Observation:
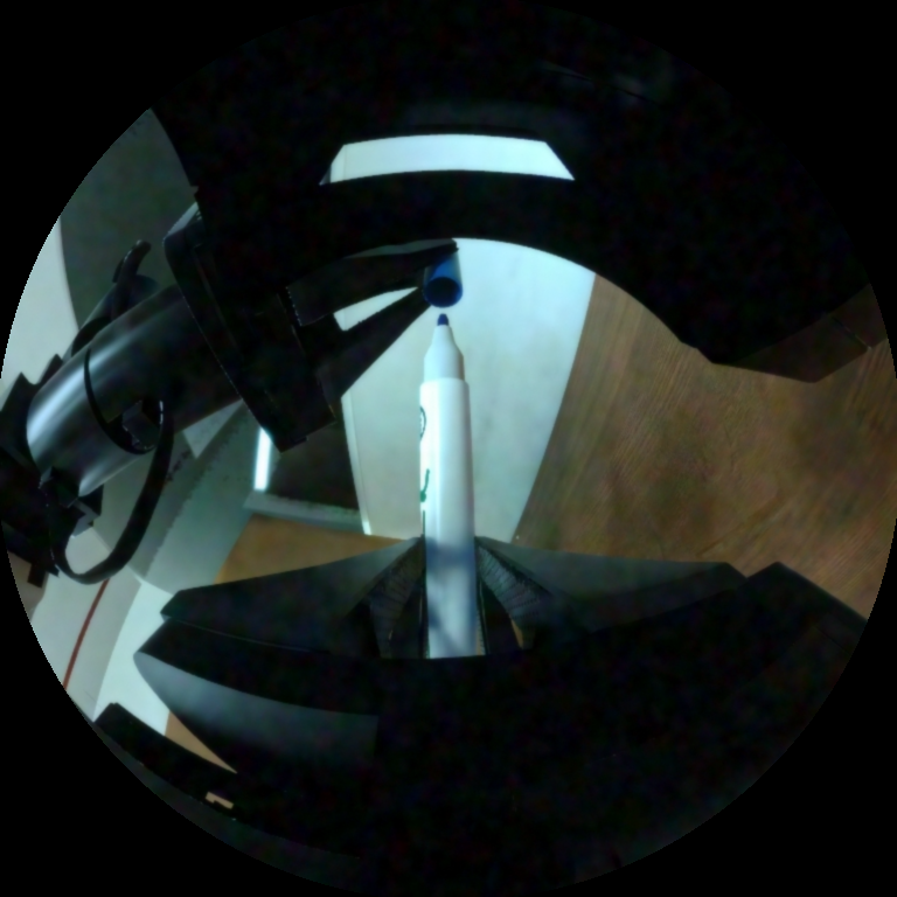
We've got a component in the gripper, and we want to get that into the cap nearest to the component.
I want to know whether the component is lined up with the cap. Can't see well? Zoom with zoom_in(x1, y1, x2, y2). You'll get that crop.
zoom_in(370, 250, 530, 410)
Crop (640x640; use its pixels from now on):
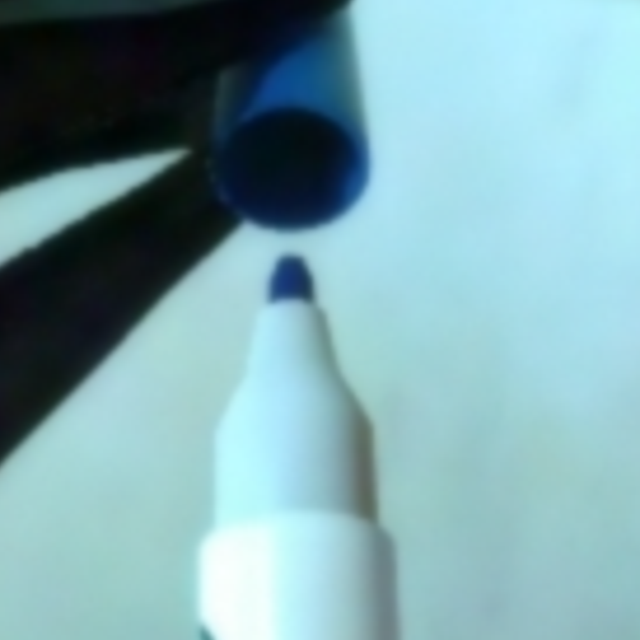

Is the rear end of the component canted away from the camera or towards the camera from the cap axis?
Away

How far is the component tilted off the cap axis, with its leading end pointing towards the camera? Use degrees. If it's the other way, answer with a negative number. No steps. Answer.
22

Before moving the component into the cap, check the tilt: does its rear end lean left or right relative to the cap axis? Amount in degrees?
1 degree right

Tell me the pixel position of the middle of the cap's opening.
(290, 168)

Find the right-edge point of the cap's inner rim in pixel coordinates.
(361, 169)

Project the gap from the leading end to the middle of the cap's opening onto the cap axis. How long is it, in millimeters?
15 mm

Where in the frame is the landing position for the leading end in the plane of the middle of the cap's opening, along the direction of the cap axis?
(291, 173)

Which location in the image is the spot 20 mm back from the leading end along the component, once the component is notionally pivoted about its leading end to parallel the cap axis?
(289, 402)
